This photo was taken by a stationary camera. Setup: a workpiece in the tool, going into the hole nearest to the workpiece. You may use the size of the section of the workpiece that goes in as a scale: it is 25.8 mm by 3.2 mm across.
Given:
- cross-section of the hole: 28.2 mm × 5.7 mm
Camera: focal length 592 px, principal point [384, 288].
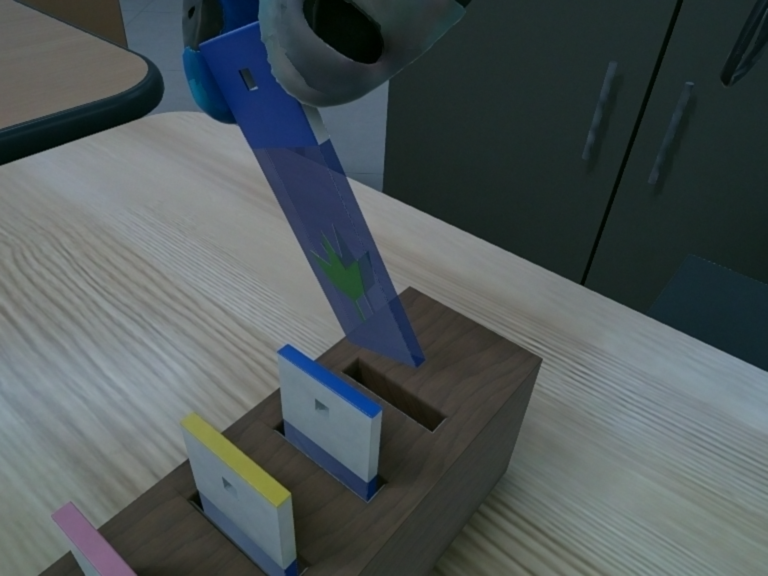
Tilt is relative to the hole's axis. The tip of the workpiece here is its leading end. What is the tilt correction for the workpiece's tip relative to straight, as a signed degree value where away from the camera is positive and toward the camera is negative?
+8°
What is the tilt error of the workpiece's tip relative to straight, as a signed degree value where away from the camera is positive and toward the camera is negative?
-8°
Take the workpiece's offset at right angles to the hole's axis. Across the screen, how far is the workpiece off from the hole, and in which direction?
3.0 mm to the left
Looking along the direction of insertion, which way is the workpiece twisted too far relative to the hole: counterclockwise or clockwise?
clockwise
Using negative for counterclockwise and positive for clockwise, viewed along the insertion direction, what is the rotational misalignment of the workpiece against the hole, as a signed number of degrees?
+6°
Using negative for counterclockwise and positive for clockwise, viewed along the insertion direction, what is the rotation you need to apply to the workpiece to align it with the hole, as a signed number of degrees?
-6°
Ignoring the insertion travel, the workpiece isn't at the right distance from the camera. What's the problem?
It's too far from the camera.
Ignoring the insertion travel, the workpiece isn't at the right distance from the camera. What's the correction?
Bring it closer to the camera.
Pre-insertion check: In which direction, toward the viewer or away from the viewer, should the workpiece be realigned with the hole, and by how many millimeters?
Toward the viewer, 1.4 mm
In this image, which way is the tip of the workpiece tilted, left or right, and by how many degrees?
Right, 25 degrees
